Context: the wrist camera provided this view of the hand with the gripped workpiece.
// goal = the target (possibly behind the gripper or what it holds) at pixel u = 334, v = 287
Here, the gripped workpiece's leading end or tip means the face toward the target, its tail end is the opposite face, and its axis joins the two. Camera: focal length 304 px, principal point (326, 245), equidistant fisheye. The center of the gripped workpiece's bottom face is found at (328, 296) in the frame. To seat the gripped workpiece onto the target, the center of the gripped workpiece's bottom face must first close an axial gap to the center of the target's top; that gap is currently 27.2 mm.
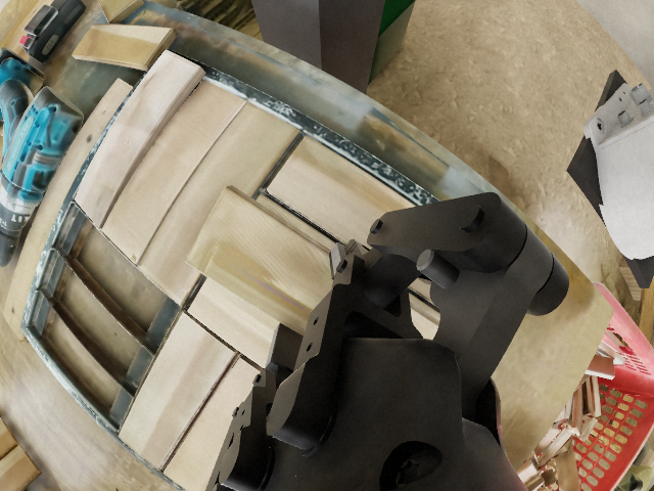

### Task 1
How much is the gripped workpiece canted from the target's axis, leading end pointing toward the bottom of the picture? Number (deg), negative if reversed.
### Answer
-18

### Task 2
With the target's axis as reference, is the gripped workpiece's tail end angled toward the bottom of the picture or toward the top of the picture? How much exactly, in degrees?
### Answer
18° down

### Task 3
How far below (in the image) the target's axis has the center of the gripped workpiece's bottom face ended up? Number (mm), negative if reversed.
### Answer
3

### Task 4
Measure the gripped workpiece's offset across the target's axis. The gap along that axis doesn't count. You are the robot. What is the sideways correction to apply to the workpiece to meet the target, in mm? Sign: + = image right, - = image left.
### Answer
+4 mm

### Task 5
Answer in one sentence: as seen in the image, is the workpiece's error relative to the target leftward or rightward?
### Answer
Its error is leftward.
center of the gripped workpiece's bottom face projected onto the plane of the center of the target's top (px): (328, 292)
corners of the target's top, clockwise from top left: (260, 192), (446, 318), (406, 377), (220, 252)
